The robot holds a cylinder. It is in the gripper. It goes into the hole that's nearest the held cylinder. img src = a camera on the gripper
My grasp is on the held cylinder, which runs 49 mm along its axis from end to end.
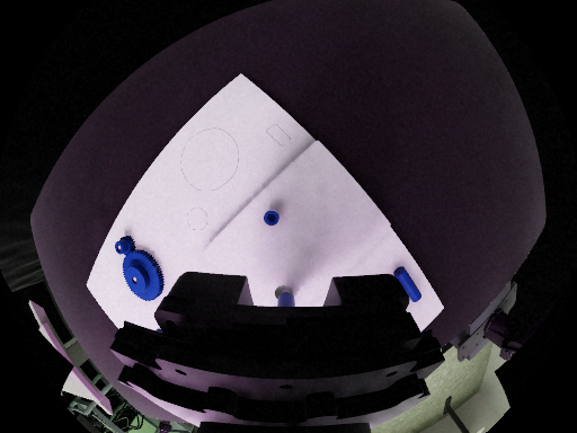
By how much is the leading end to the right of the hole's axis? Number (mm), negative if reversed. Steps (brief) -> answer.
Leading end at (286, 299), hole at (283, 293)
Gap along the axis ≈ 6.4 mm
Pushed straight in, it lands at (286, 296)
Its miss has a component of 2.5 px right
Scale that way ≈ 1.06 px/mm
Offset = 2.5 / 1.06 = 2.4 mm
=> 2.4
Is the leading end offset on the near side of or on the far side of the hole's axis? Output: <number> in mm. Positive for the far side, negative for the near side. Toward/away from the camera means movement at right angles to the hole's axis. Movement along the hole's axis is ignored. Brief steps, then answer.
Leading end at (286, 299), hole at (283, 293)
Gap along the axis ≈ 6.4 mm
Pushed straight in, it lands at (286, 296)
Its miss has a component of 2.7 px to the far side
Scale that way ≈ 0.92 px/mm
Offset = 2.7 / 0.92 = 2.9 mm
=> 2.9
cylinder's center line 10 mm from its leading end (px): (286, 304)
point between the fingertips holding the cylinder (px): (285, 310)
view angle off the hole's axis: 27 degrees
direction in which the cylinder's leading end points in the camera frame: [-0.01, -0.10, 1.00]
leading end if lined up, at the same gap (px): (283, 296)
